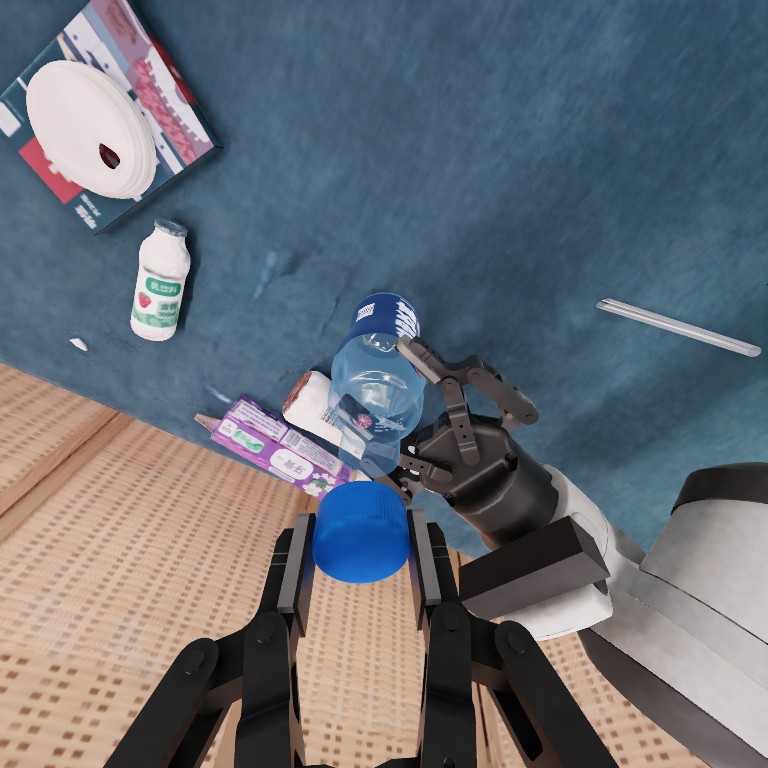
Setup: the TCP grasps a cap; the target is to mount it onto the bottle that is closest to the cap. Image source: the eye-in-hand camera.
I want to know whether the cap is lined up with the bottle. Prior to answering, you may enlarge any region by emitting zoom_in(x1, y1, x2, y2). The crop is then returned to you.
zoom_in(290, 410, 500, 620)
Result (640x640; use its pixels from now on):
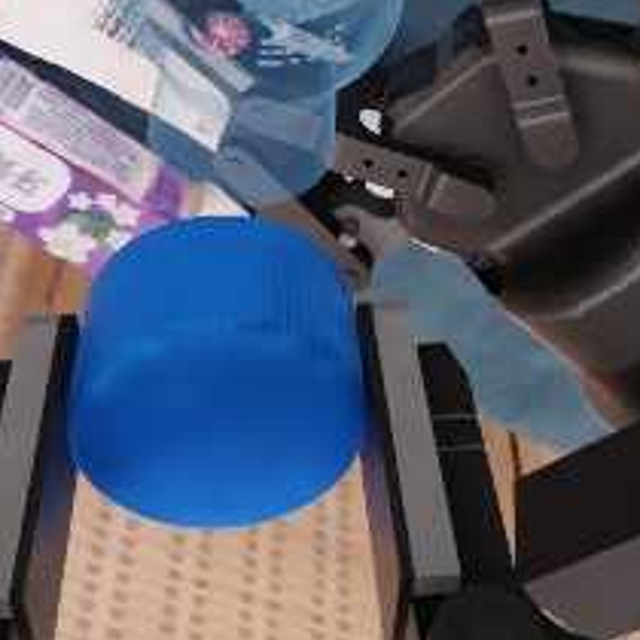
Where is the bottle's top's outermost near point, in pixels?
[248, 74]
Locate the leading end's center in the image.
[219, 317]
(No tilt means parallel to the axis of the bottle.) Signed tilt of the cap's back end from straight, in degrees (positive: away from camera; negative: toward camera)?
-9°
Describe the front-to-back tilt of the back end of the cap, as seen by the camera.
Leaning toward the camera
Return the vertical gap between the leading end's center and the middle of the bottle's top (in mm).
35
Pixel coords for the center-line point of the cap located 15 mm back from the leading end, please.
[218, 404]
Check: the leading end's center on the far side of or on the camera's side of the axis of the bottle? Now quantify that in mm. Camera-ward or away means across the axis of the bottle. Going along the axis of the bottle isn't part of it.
1 mm to the far side
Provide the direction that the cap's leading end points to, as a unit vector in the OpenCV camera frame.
[-0.05, -0.43, 0.90]
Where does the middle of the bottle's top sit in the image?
[240, 144]
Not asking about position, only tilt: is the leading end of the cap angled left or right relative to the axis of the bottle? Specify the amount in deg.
5° left
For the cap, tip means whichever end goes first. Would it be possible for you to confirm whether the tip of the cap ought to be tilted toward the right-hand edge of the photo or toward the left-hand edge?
It ought to be tilted toward the right-hand edge.
